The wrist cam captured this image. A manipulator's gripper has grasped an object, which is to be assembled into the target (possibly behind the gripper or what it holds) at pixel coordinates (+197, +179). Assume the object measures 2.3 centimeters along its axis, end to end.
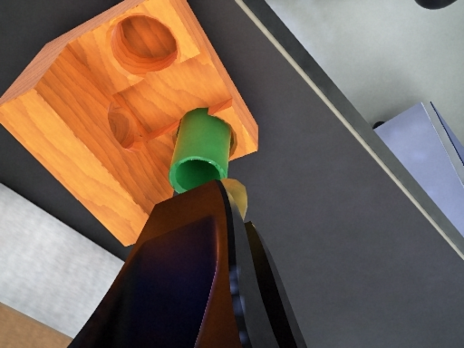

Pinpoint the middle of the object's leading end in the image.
[231, 187]
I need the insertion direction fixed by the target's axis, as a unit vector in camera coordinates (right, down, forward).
[0.05, -0.66, 0.75]
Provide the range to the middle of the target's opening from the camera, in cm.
13.6 cm
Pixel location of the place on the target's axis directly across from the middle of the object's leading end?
[193, 200]
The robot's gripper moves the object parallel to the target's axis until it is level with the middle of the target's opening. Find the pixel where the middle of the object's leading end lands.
[233, 166]
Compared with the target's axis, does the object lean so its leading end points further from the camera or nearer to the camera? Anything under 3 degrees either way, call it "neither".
Nearer
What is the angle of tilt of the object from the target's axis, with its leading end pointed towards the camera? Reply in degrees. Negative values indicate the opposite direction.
8
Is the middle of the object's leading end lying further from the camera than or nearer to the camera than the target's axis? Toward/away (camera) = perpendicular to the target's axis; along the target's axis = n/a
Nearer
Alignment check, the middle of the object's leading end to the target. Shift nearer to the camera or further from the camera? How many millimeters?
Further, 6.9 mm
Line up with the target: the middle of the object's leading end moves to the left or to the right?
Left
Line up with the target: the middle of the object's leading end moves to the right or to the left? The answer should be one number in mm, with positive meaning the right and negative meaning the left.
-10.2
